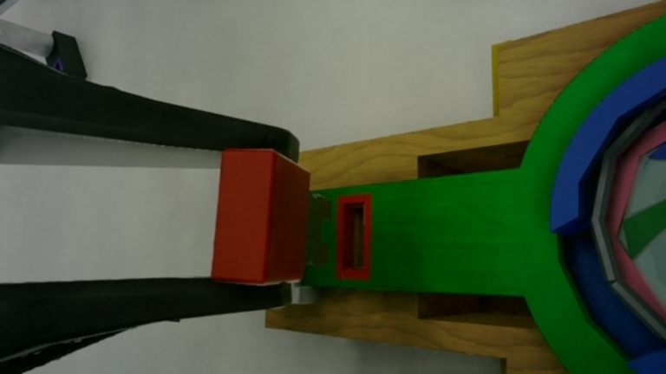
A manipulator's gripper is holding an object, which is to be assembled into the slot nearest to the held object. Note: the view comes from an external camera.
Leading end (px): (324, 233)
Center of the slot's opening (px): (353, 236)
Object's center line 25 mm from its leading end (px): (294, 226)
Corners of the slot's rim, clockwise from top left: (344, 205), (363, 203), (362, 269), (343, 268)
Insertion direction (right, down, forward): [0.66, 0.13, 0.74]
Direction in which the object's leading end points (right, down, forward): [0.24, 0.14, 0.96]
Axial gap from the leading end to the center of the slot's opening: 12.1 mm
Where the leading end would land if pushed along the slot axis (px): (354, 236)
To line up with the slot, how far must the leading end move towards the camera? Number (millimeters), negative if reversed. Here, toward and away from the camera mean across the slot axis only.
-0.3
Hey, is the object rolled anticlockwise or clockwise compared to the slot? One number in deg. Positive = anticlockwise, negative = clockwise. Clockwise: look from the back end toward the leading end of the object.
-3
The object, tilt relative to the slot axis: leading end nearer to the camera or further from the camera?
Further
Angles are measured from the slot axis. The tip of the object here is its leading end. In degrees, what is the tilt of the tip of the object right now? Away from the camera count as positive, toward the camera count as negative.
+27°
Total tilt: 27°
